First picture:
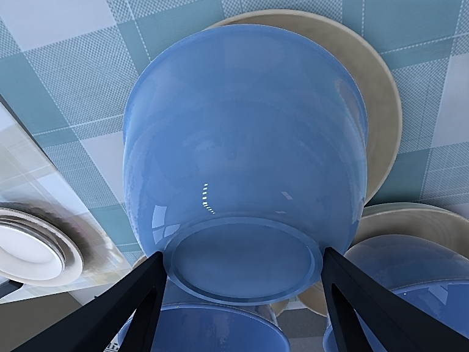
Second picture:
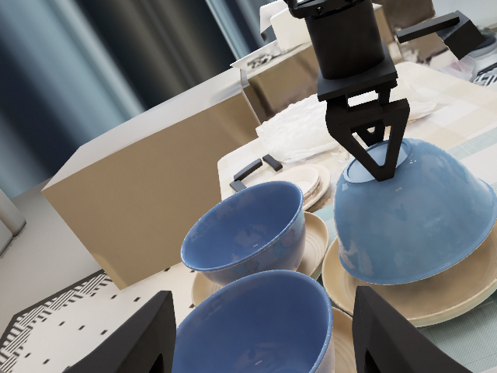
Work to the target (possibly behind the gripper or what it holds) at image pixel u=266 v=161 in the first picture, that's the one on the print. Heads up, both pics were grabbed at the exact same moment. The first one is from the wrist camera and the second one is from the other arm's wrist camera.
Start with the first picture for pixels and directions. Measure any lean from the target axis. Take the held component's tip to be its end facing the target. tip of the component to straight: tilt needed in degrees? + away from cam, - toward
+5°

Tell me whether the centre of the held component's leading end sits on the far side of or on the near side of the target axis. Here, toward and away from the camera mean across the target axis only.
near side
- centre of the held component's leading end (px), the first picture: (242, 159)
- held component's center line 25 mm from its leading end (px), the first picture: (242, 181)
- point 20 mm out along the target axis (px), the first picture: (268, 175)
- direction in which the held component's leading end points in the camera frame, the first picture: [0.03, -0.62, 0.78]
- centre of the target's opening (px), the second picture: (410, 246)
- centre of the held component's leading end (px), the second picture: (412, 225)
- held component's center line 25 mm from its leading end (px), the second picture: (402, 207)
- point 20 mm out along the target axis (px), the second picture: (403, 231)
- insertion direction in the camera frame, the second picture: [0.46, 0.80, 0.39]
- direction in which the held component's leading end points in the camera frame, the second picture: [0.53, 0.77, 0.36]
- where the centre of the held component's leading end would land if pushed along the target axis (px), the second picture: (415, 233)
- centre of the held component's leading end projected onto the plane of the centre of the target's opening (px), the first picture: (242, 152)

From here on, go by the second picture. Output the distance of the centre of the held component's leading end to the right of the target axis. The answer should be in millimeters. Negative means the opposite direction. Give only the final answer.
10.3

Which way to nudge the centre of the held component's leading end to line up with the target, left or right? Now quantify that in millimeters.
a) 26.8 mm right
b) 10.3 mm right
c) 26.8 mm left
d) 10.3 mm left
d
